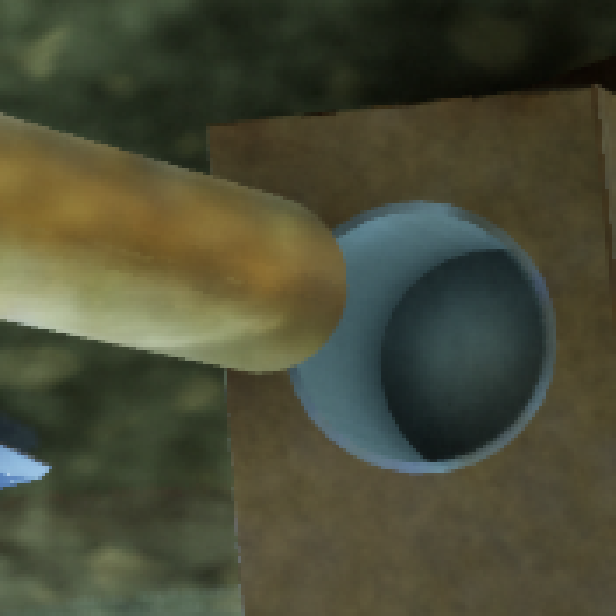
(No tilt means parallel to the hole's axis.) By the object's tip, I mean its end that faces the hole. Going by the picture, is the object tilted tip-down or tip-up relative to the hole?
tip-up
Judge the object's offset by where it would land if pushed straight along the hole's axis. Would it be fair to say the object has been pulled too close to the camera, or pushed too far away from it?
pushed
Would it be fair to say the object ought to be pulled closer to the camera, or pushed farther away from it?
pulled
